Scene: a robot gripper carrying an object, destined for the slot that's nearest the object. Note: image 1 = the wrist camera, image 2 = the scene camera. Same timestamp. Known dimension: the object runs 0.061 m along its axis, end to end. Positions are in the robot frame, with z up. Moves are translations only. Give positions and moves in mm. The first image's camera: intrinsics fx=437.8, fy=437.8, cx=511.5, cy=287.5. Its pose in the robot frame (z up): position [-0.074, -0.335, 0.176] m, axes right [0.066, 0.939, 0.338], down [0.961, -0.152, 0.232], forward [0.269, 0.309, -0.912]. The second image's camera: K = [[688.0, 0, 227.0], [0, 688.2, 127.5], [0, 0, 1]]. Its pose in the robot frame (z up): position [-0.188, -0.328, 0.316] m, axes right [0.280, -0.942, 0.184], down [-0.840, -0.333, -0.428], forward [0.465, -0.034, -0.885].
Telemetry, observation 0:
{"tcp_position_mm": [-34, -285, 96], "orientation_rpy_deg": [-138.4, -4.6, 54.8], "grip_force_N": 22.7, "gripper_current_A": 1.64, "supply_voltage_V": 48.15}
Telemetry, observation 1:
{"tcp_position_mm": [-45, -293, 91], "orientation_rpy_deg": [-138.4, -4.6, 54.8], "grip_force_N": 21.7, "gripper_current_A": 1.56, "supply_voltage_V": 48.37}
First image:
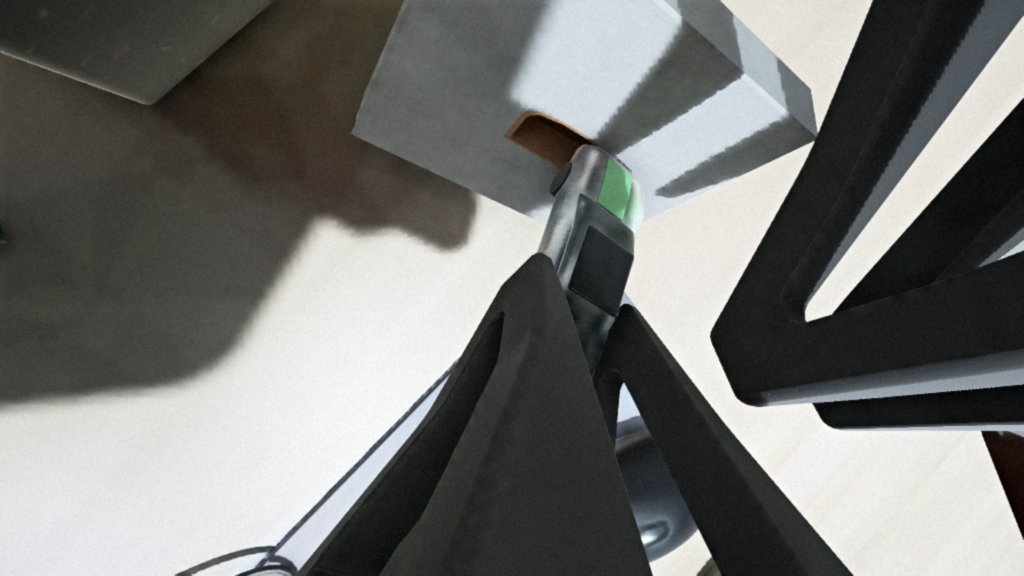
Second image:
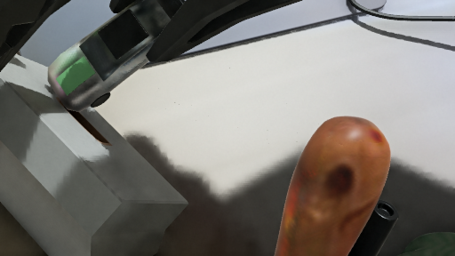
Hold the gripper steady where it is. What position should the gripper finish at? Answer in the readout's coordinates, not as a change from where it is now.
[-45, -293, 91]
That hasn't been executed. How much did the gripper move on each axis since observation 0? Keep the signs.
[-11, -8, -5]
